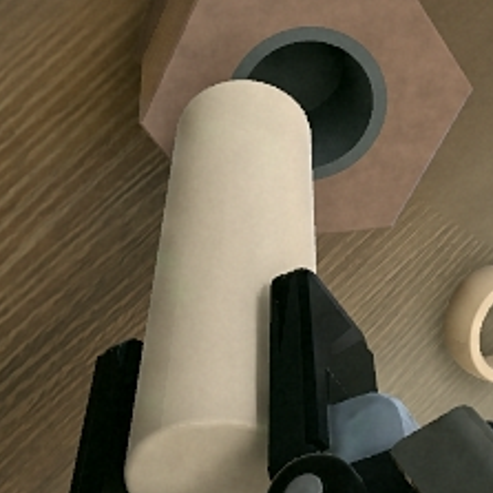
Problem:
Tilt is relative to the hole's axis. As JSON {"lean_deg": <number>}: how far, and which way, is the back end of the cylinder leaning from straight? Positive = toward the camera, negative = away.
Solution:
{"lean_deg": -12}
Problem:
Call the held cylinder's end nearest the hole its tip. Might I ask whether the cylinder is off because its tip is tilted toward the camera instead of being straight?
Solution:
Yes
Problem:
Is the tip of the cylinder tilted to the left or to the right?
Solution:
The tip is tilted to the right.
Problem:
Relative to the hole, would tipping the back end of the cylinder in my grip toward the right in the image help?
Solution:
Yes
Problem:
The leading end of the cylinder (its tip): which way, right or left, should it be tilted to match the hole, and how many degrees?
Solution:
Left, 10°
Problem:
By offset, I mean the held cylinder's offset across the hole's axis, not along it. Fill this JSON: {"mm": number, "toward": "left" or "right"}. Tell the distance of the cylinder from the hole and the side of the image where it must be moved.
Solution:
{"mm": 16, "toward": "right"}
